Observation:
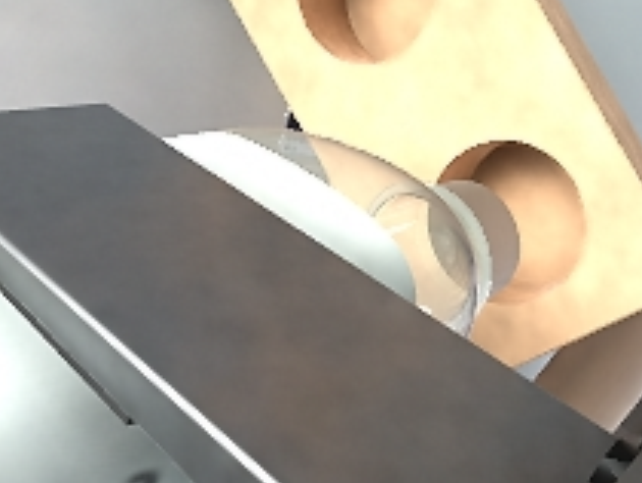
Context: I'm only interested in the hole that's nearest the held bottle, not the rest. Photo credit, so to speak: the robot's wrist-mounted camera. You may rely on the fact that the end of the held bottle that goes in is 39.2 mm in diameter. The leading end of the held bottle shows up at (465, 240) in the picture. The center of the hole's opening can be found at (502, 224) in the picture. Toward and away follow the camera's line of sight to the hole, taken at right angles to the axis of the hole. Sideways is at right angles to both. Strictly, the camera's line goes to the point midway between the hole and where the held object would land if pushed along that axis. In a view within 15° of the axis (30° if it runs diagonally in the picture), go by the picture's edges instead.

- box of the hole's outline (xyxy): [427, 139, 586, 304]
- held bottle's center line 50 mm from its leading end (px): (341, 293)
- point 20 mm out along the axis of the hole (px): (475, 236)
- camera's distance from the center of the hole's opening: 19.3 cm
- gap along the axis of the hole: 6.0 mm
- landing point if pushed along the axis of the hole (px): (474, 237)
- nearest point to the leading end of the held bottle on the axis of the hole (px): (495, 227)
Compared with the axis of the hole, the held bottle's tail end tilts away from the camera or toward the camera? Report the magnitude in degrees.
away, 11.2°
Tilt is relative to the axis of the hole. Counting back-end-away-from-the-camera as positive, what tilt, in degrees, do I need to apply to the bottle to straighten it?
-11.2 degrees
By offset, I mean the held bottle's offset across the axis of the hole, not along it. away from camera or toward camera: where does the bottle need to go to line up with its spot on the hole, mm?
toward camera, 9.2 mm
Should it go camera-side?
Yes.
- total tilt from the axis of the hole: 11.2°
